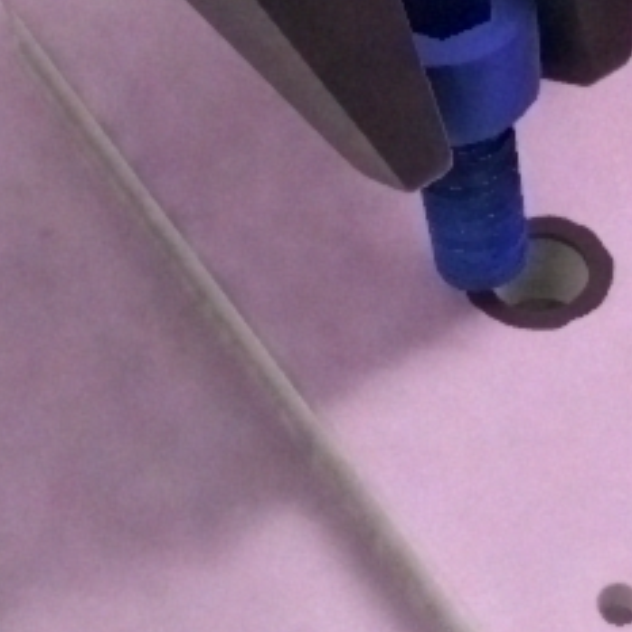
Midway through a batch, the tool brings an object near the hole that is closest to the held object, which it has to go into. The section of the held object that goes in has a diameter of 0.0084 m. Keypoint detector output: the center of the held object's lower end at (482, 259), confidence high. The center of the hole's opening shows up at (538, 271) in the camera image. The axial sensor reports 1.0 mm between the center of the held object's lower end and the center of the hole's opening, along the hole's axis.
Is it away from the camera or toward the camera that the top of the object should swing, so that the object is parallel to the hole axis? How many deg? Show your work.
Lower end at (482, 259)
20 mm back along its center line: (461, 87)
If it were straight, that would be at (468, 95)
The difference has a component of 9.1 px away from the camera
At about 9.43 px/mm, that's 9.1 / 9.43 = 1.0 mm
Its top leans asin(1.0 / 20) = 3° that way, so its lower end points toward the camera
Answer: Toward, 3 degrees
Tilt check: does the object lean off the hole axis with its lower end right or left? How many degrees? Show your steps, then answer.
Lower end at (482, 259)
20 mm back along its center line: (461, 87)
If it were straight, that would be at (468, 95)
The difference has a component of 7.2 px left
At about 13.18 px/mm, that's 7.2 / 13.18 = 0.5 mm
Its top leans asin(0.5 / 20) = 1° that way, so its lower end points right
Answer: Right, 1 degree
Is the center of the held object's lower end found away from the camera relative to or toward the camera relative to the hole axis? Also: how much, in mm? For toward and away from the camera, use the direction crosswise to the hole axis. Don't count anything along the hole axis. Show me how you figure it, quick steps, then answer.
Lower end at (482, 259), hole at (538, 271)
Gap along the axis ≈ 1.0 mm
Pushed straight in, it lands at (482, 266)
Its miss has a component of 8.1 px away from the camera
Scale that way ≈ 8.94 px/mm
Offset = 8.1 / 8.94 = 0.9 mm
Answer: Away, 0.9 mm
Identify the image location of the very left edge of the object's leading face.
(435, 263)
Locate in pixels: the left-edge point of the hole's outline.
(487, 274)
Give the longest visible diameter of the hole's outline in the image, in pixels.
101 px
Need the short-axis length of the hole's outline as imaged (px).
79 px
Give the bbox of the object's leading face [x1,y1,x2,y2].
[435, 224, 529, 296]
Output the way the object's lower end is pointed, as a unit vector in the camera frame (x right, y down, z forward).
[0.16, 0.58, 0.80]
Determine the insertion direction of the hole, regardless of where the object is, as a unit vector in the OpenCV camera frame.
[0.13, 0.54, 0.83]
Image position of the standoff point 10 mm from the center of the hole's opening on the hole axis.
(536, 196)
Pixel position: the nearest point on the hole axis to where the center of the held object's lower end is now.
(538, 263)
